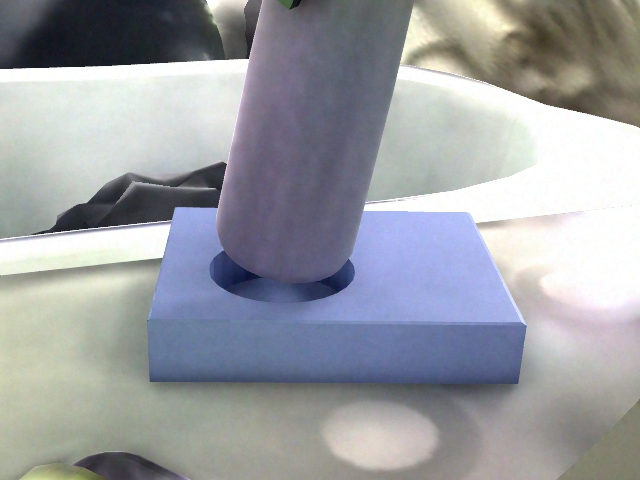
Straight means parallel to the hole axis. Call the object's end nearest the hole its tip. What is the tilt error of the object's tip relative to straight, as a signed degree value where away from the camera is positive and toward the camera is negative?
+13°
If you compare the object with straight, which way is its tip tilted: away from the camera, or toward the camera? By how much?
Away from the camera, 13 degrees
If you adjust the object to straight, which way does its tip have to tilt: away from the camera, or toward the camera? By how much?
Toward the camera, 13 degrees
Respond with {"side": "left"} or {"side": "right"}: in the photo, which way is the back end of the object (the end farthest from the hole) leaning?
{"side": "right"}
